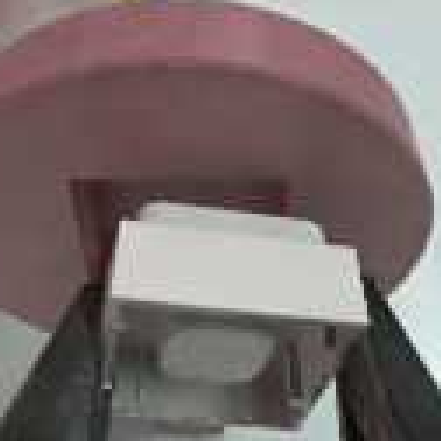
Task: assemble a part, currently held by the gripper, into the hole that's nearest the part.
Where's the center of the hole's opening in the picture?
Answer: (181, 241)

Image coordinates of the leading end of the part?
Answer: (215, 262)

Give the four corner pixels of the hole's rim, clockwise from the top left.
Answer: (67, 177), (288, 179), (276, 294), (90, 293)

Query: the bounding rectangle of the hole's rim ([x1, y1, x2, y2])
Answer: [67, 177, 288, 294]

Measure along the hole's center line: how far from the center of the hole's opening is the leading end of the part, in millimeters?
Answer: 6 mm

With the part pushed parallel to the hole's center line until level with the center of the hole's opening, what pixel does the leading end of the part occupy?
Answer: (216, 226)

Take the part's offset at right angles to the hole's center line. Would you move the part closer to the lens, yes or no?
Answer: No

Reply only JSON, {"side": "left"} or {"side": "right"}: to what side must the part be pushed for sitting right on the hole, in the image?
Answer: {"side": "left"}

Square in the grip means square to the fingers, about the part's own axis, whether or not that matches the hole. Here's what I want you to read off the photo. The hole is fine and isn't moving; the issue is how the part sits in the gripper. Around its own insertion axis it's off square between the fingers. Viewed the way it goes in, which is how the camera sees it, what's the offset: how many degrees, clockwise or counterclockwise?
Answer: 12 degrees clockwise

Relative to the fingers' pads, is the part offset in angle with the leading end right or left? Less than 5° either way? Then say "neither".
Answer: neither

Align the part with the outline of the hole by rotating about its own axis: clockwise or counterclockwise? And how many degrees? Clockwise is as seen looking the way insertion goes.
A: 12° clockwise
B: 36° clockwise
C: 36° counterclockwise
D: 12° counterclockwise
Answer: D

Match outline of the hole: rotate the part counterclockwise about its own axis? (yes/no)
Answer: yes

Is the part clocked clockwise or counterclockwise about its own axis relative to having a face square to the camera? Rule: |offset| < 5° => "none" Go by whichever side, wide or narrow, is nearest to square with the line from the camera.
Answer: clockwise
